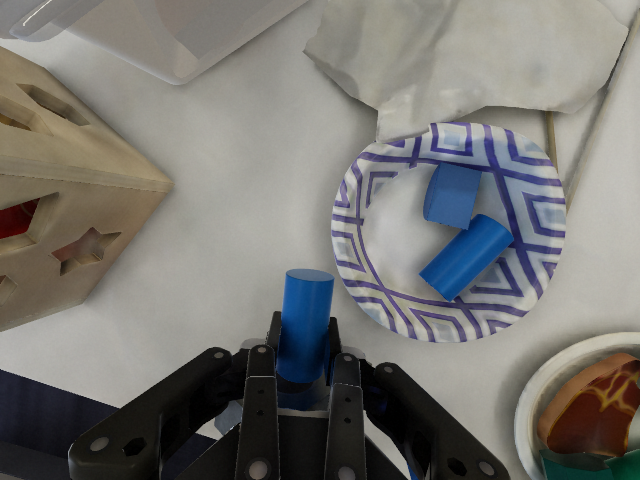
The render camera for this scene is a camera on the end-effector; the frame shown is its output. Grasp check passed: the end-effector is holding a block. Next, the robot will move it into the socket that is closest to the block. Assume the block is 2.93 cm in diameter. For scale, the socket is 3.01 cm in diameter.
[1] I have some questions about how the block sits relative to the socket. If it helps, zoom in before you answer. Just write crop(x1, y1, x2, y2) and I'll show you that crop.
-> crop(190, 200, 380, 390)
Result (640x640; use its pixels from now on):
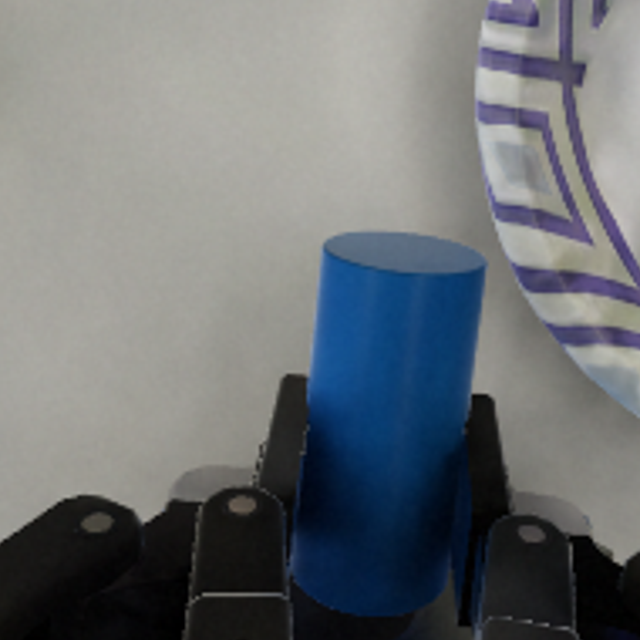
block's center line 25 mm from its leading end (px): (384, 438)
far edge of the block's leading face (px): (373, 524)
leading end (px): (369, 567)
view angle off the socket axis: 57°
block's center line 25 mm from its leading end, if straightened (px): (385, 438)
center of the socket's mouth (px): (335, 597)
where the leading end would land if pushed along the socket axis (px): (365, 601)
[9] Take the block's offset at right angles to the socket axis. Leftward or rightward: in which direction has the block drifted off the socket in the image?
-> Rightward
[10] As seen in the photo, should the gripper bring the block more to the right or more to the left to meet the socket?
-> It should bring it more to the left.
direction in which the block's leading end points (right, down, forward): [-0.11, 0.99, 0.12]
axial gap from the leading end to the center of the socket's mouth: 6.9 mm
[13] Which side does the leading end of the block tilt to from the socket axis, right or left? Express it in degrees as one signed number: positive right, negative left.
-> 1
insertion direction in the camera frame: [-0.12, 0.99, 0.12]
